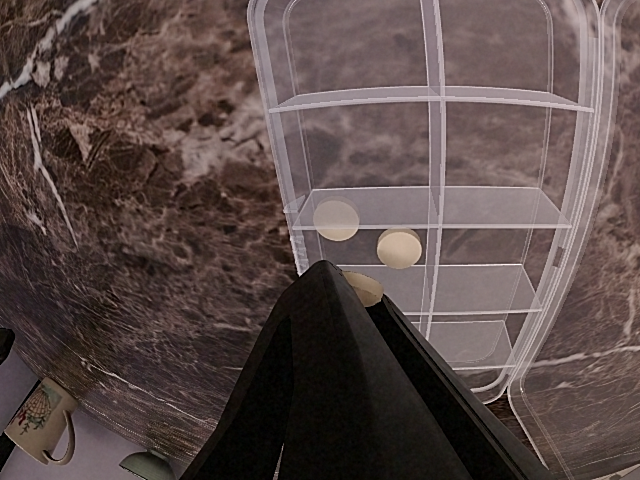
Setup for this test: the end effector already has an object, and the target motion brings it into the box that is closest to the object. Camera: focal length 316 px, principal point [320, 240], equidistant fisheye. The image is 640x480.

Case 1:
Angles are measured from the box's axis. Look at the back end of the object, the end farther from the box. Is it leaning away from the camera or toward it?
Away
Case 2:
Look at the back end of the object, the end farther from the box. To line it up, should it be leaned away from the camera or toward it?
Toward it
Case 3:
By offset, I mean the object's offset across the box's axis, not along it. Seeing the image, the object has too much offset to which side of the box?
The left
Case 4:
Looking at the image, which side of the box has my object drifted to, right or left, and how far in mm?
Left, 2 mm
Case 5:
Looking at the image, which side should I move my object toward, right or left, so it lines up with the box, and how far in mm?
Right, 2 mm
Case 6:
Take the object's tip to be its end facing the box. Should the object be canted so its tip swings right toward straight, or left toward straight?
Left
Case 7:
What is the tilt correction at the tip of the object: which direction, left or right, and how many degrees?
Left, 6°
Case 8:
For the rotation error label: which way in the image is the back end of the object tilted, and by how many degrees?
Left, 6°
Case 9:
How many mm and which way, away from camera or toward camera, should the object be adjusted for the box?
3 mm away from the camera.
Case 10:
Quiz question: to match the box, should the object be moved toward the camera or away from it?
Away from it
